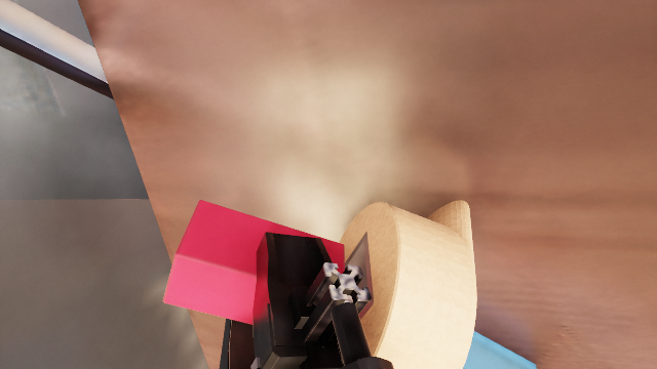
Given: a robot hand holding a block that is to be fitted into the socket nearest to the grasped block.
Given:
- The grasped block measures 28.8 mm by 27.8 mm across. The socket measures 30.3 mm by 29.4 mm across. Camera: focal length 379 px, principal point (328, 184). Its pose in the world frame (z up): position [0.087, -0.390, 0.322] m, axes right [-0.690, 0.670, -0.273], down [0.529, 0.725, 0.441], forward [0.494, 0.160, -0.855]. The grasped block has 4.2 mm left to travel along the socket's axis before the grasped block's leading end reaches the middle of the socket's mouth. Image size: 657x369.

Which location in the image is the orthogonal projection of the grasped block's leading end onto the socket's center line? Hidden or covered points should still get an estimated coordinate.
(338, 289)
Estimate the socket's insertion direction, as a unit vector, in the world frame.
[-0.34, 0.90, -0.28]
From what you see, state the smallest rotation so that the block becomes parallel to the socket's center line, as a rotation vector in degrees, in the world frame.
[1, 0, -1]
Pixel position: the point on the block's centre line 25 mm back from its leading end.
(272, 275)
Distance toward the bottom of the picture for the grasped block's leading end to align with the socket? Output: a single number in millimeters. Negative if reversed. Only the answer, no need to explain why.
-2
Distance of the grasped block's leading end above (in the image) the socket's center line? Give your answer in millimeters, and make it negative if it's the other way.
-2
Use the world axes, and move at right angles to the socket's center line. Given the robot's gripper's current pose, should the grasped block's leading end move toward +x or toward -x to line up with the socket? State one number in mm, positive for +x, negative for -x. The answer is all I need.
-7
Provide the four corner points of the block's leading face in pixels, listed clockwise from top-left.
(345, 244), (347, 301), (316, 341), (318, 284)
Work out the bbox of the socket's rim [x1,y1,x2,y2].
[331, 240, 368, 347]
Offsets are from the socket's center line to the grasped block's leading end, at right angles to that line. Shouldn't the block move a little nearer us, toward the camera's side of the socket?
Yes
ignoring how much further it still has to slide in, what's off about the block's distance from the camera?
it's too far
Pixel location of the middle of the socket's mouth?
(348, 292)
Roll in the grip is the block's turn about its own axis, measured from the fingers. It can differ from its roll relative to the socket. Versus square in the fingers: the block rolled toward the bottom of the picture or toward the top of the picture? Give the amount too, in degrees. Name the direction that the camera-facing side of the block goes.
2° down
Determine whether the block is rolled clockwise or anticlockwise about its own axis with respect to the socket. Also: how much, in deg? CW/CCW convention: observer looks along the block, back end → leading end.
2° clockwise
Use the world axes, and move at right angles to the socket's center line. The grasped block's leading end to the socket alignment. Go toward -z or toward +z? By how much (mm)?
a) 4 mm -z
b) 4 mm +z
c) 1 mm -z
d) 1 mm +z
b
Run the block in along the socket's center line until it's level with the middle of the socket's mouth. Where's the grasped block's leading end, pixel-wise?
(340, 294)
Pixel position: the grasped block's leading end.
(331, 292)
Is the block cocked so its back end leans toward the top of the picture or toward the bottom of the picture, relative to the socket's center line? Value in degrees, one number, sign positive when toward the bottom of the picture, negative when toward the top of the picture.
1
